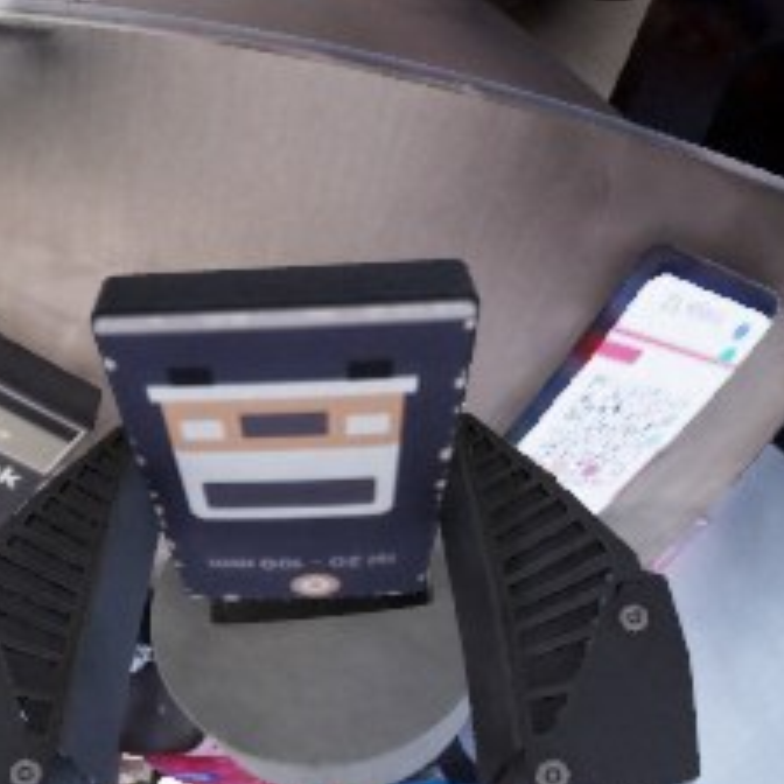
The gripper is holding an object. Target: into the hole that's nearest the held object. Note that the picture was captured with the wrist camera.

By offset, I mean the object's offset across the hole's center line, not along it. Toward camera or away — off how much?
3 mm toward the camera.
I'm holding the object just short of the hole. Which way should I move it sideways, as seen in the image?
Right.
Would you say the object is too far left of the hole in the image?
Yes
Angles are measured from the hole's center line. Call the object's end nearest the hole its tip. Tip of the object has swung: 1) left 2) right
1
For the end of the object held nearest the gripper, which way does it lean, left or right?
right
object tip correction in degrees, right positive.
5
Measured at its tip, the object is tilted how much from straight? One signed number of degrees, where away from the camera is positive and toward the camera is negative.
+2°
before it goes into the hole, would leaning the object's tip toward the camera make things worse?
no
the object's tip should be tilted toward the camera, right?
yes
